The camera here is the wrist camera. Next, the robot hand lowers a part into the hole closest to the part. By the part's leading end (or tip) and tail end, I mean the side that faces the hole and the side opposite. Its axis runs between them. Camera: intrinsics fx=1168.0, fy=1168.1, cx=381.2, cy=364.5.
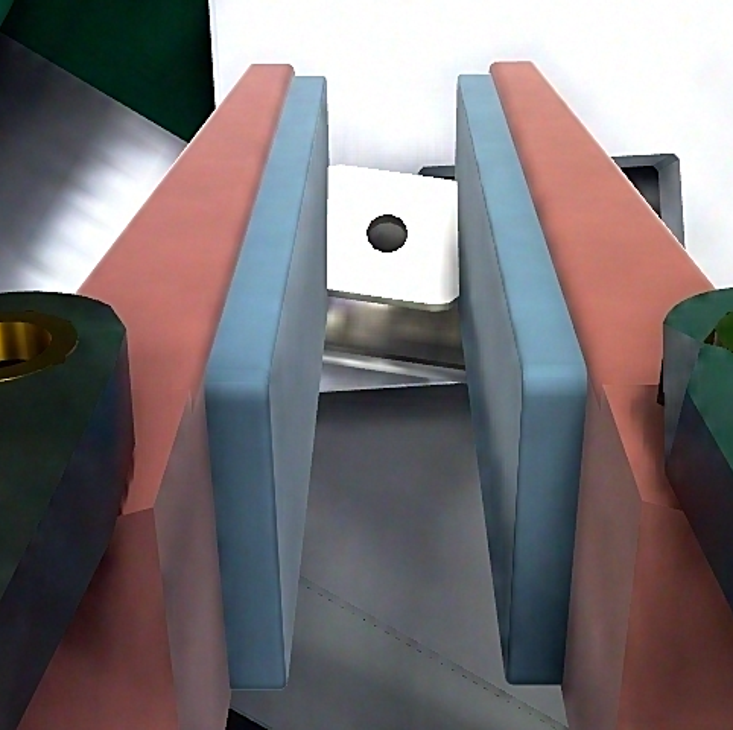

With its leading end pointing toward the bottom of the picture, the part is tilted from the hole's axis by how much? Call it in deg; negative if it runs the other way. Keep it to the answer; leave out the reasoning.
16
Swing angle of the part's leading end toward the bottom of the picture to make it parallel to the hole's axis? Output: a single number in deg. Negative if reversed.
-16
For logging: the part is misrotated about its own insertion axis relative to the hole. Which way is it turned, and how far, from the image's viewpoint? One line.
clockwise 13 degrees
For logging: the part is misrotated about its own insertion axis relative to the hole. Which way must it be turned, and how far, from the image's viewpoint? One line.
counterclockwise 13 degrees
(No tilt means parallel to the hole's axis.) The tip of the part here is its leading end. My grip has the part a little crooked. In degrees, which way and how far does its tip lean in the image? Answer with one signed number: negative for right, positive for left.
-3°
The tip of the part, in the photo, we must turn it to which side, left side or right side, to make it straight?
left
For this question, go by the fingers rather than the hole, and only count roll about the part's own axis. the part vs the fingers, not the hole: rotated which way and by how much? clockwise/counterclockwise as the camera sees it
clockwise, 9°
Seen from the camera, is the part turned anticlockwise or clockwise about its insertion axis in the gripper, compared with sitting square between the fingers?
Clockwise
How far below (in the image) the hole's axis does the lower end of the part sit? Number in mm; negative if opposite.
7
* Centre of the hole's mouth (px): [553, 239]
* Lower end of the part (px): [375, 296]
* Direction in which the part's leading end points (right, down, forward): [0.01, 0.28, 0.96]
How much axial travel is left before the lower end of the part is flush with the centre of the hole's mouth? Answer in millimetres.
Can't tell exactly from nearly end-on: about 0 to 9 mm. A look from the side would settle it.
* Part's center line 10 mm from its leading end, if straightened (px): [380, 290]
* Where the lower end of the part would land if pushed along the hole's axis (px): [372, 300]
